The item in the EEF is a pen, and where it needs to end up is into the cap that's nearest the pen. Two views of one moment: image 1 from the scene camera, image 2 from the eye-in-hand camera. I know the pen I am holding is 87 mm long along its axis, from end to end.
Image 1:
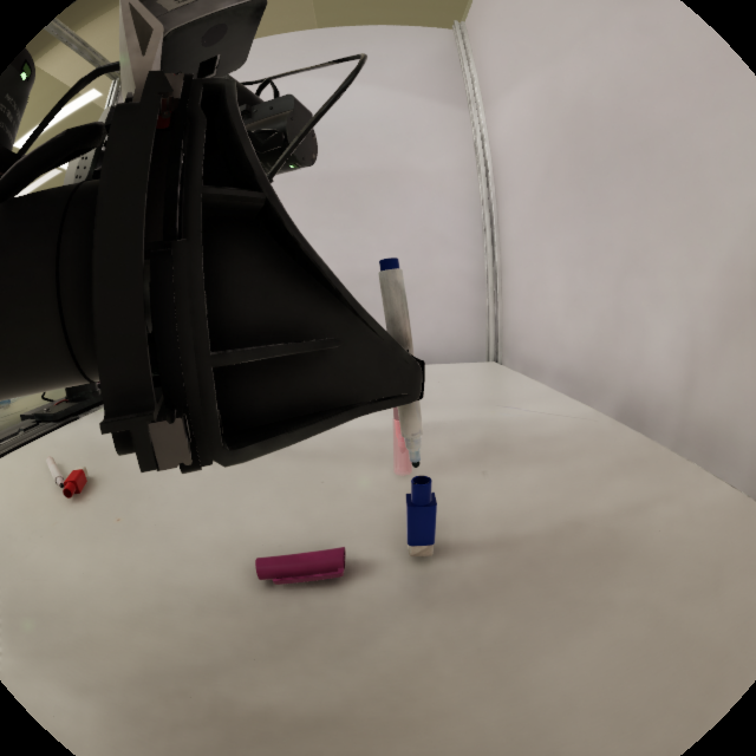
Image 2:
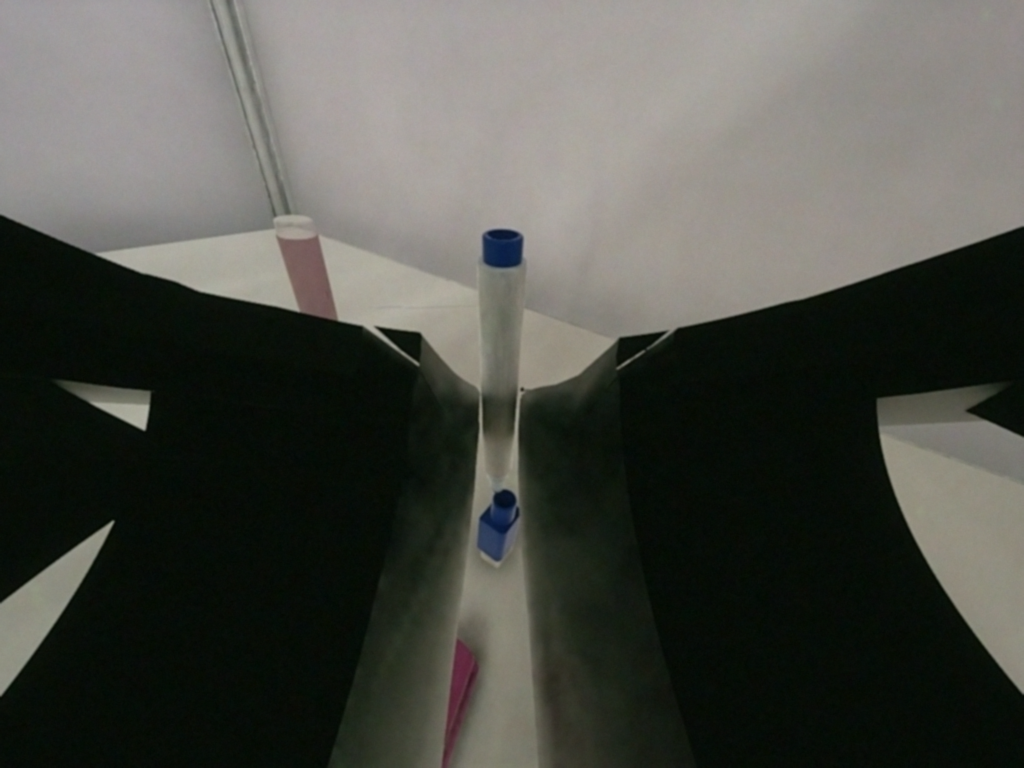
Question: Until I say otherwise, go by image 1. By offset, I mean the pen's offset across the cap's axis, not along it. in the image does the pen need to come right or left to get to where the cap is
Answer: right

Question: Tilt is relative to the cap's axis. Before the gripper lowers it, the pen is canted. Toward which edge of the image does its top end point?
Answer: Left

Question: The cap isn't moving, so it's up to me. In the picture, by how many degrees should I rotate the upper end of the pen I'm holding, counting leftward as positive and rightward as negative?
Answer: -6°

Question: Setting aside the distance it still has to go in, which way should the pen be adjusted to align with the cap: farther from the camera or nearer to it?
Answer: Nearer

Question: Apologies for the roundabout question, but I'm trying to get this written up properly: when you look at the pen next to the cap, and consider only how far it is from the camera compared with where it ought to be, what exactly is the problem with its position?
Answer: It's too far from the camera
